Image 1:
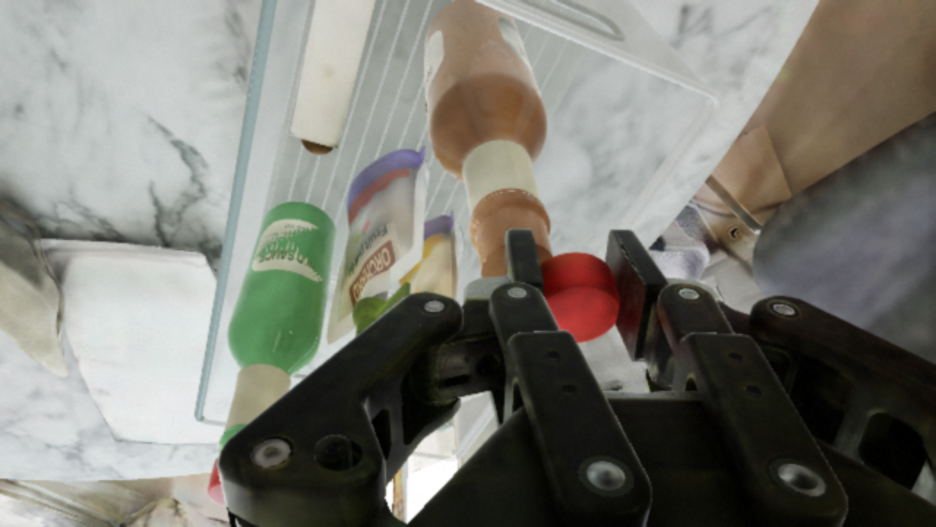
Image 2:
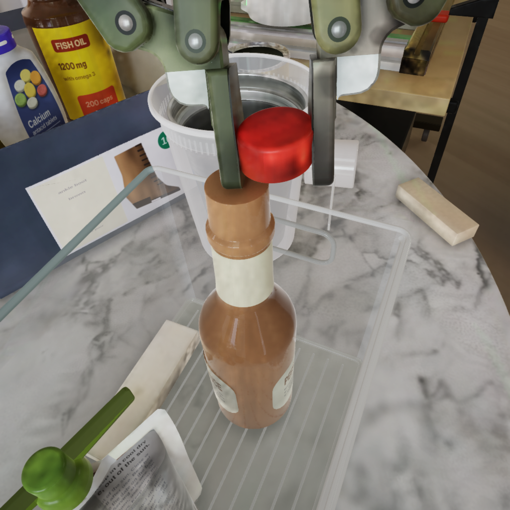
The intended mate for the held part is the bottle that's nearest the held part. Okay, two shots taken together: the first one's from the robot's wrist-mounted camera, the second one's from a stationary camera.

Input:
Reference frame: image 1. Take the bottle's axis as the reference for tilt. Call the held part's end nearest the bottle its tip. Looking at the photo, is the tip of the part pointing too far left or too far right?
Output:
It's pointing too far right.
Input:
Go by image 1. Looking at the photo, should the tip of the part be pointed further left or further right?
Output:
It should be pointed further left.
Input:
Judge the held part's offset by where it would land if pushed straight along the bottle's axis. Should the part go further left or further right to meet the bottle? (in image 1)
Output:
left
